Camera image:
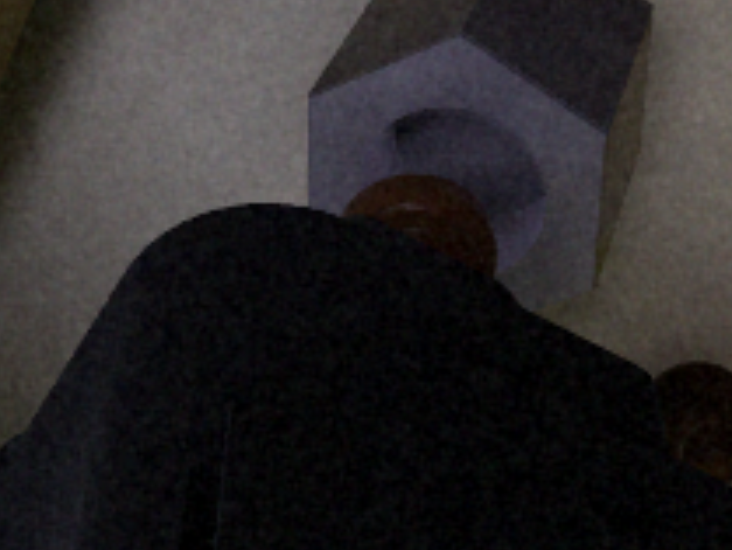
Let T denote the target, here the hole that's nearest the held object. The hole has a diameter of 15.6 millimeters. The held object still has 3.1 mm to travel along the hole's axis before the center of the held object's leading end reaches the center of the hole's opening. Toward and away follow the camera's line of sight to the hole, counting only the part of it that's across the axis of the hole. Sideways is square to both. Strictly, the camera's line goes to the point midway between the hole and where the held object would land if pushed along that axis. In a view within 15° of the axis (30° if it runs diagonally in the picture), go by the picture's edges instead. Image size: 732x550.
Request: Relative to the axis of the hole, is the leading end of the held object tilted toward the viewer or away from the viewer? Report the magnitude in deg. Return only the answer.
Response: 0 deg

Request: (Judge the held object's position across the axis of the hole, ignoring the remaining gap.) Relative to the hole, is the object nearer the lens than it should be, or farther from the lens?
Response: Farther

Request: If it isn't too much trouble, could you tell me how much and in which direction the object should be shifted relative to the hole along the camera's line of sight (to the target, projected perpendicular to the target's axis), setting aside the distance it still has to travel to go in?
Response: 4 mm toward the camera
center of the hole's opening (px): [452, 195]
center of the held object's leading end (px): [414, 239]
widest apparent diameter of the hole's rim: 190 px
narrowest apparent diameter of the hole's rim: 166 px
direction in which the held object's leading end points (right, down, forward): [-0.05, -0.58, 0.81]
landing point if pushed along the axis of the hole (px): [422, 222]
